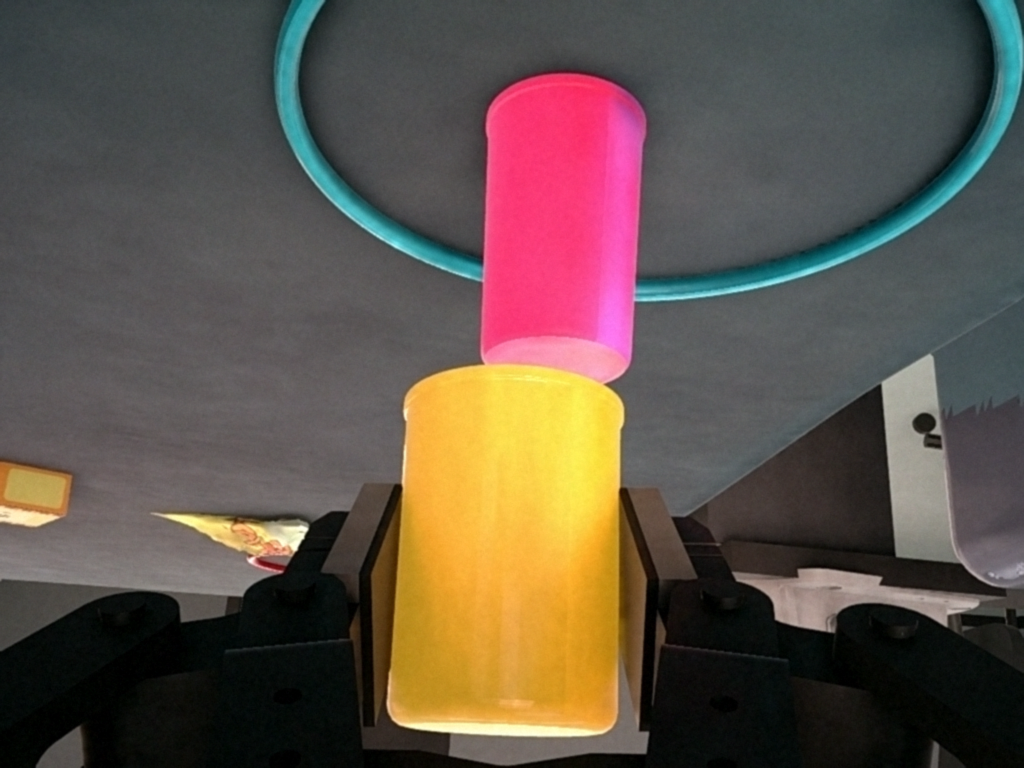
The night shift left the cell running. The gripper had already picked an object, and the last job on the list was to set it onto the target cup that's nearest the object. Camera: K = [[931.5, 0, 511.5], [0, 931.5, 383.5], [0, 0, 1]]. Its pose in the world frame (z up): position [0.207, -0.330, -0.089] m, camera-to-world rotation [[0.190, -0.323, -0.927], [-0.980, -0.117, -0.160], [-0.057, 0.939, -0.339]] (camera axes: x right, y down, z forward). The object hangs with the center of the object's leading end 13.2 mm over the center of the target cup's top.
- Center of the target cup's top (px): (555, 367)
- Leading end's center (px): (514, 409)
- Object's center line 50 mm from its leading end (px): (502, 719)
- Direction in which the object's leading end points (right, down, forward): [0.04, -0.92, 0.40]
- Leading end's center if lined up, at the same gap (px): (552, 434)
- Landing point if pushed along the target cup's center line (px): (518, 338)
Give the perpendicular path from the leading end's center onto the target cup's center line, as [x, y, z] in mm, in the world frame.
[-11.9, -9.5, 0.0]
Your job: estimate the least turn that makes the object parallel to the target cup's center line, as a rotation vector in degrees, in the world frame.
[0, -4, 0]
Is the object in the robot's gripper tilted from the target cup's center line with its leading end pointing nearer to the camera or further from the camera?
Further
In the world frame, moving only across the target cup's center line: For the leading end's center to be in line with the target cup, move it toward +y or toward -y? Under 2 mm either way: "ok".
-y
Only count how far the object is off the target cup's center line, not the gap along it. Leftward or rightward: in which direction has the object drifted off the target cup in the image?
Leftward
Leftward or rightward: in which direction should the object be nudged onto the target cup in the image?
Rightward
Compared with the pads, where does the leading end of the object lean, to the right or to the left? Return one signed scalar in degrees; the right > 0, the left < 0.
1
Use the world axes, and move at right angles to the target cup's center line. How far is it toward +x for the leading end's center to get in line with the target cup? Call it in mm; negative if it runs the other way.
-12
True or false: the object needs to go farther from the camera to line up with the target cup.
True
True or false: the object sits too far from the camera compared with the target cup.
False
